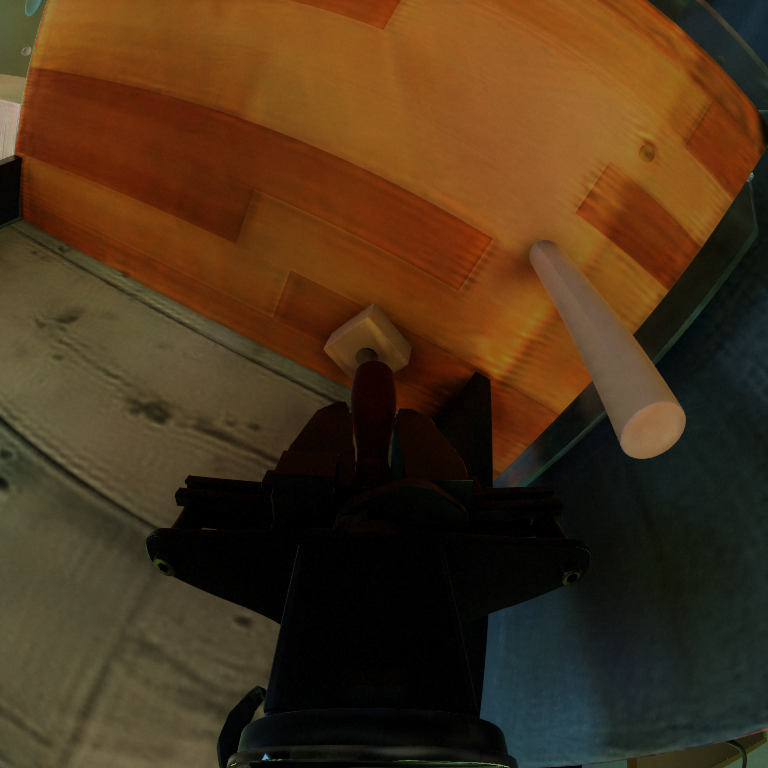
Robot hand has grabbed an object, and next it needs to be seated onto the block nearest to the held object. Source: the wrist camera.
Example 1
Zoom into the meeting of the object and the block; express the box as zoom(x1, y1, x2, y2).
zoom(260, 260, 490, 490)
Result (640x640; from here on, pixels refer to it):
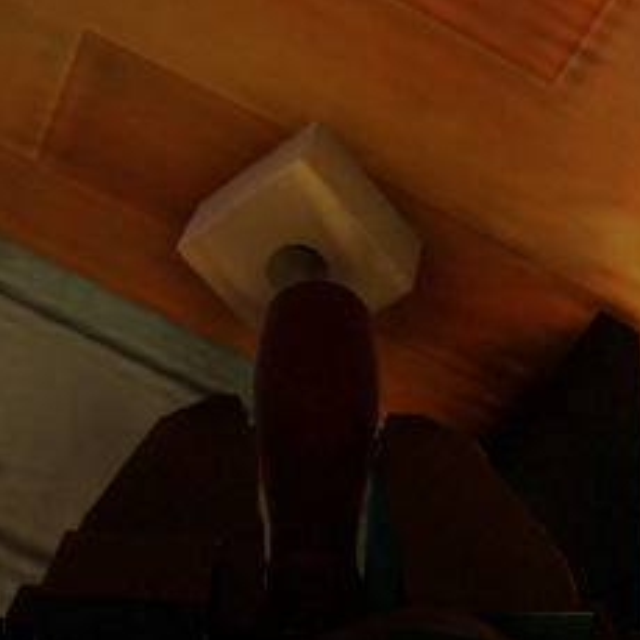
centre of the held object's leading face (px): (316, 325)
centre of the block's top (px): (292, 269)
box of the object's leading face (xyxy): [261, 278, 372, 369]
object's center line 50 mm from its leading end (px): (312, 563)
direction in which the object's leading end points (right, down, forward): [-0.01, -0.59, 0.81]
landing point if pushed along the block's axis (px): (334, 271)

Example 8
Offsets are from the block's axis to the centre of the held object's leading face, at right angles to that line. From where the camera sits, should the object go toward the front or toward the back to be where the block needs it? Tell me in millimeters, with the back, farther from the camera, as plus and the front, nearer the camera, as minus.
+2.3 mm

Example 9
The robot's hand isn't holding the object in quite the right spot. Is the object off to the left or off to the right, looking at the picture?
It's off to the right.

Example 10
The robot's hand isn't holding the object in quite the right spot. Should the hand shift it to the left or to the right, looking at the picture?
It should shift it to the left.

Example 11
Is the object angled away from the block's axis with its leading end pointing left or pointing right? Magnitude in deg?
left, 9 deg
